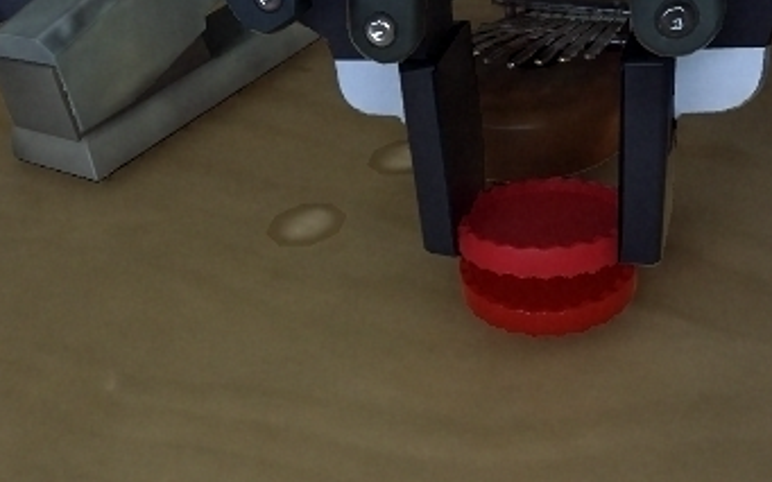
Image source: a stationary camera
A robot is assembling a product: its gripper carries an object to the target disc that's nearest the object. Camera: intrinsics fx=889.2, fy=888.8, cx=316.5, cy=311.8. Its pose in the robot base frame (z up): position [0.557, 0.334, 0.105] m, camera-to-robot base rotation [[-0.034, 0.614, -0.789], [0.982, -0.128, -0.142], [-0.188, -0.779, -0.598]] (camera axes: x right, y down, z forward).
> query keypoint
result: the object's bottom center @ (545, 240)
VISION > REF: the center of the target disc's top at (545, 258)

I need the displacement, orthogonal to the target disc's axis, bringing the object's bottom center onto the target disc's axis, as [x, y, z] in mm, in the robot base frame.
[-0.3, 0.0, 0.0]
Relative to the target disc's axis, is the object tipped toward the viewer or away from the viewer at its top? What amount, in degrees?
9° away
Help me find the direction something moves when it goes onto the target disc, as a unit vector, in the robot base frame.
[0.00, 0.00, -1.00]
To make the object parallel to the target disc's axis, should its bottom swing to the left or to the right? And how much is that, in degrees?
1° right
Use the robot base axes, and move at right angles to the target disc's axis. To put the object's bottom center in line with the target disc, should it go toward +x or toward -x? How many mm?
0.3 mm -x
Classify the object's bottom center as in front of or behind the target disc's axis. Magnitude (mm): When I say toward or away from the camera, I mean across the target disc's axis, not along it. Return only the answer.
0.3 mm in front
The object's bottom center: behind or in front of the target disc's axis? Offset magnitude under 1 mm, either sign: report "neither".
neither
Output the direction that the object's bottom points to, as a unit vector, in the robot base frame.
[0.15, -0.04, -0.99]
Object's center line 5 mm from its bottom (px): (544, 214)
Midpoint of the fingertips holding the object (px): (547, 234)
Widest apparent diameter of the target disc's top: 177 px
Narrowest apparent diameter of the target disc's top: 99 px
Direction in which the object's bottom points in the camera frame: [0.14, 0.87, 0.48]
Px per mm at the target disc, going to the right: 5.6
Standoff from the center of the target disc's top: 4.2 mm
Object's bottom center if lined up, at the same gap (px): (545, 239)
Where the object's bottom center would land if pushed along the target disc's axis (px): (546, 258)
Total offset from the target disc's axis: 0.3 mm
